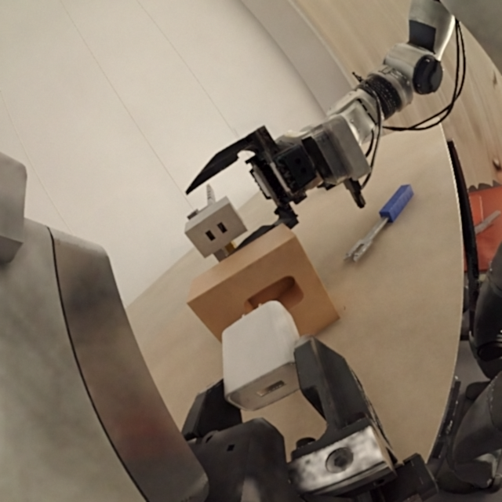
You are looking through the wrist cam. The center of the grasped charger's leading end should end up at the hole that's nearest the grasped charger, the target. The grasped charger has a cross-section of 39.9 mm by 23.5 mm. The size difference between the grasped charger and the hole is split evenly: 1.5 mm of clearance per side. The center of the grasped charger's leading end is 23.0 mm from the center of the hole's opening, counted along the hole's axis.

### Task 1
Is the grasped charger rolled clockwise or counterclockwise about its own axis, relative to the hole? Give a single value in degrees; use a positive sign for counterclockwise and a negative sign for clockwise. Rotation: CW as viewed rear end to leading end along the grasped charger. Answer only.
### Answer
5
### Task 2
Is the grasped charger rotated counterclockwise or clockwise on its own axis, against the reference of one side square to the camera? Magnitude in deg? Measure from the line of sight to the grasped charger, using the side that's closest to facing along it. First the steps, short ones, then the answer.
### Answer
Across its leading end, its midline runs from [244, 317] to [262, 305]
Square to the camera, that would run from [242, 313] to [264, 308]
So it's rolled about 27° counterclockwise
Final answer: 27° counterclockwise
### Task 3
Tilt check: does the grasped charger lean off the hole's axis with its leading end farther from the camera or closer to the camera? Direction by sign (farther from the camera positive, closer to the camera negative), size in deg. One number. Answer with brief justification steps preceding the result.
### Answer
Leading end at [253, 311]
50 mm back along its center line: [266, 372]
If it were straight, that would be at [265, 365]
The difference has a component of 7.2 px farther from the camera
At about 1.46 px/mm, that's 7.2 / 1.46 = 4.9 mm
Its rear end leans asin(4.9 / 50) = 6° that way, so its leading end points closer to the camera
Final answer: -6
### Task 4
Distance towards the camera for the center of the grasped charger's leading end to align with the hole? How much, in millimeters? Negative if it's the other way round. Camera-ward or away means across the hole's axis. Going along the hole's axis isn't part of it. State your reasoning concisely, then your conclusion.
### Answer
Leading end at [253, 311], hole at [274, 300]
Gap along the axis ≈ 23.0 mm
Pushed straight in, it lands at [250, 294]
Its miss has a component of 12.9 px closer to the camera
Scale that way ≈ 1.2 px/mm
Offset = 12.9 / 1.2 = 10.8 mm
Final answer: -10.8
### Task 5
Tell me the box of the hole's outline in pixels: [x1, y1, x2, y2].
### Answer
[240, 271, 307, 326]
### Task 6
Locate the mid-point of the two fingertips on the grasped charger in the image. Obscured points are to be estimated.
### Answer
[266, 359]
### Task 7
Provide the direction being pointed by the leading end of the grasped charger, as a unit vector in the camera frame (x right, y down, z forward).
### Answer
[-0.11, -0.39, 0.91]
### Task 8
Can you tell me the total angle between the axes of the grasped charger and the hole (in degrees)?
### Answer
6
